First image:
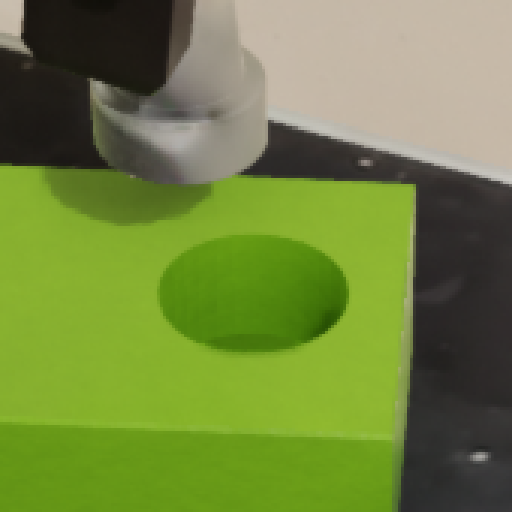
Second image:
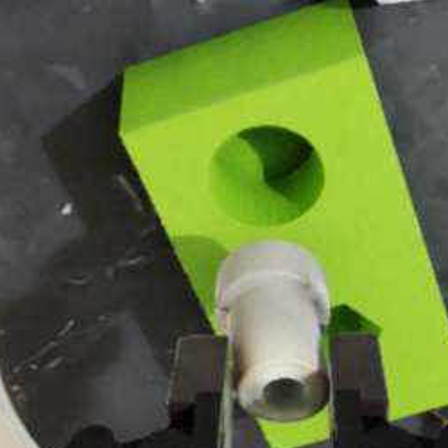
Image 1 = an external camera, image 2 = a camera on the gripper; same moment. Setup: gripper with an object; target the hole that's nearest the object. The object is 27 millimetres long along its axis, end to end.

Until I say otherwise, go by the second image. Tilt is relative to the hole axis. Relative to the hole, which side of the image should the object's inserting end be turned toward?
Left
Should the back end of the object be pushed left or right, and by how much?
Right, 4°
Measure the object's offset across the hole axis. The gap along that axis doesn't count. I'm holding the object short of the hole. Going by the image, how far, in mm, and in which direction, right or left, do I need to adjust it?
1.0 mm, right
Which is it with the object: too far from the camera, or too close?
Too far from the camera, 9.2 mm.
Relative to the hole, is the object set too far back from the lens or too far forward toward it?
Too far back from the lens, 9.2 mm.
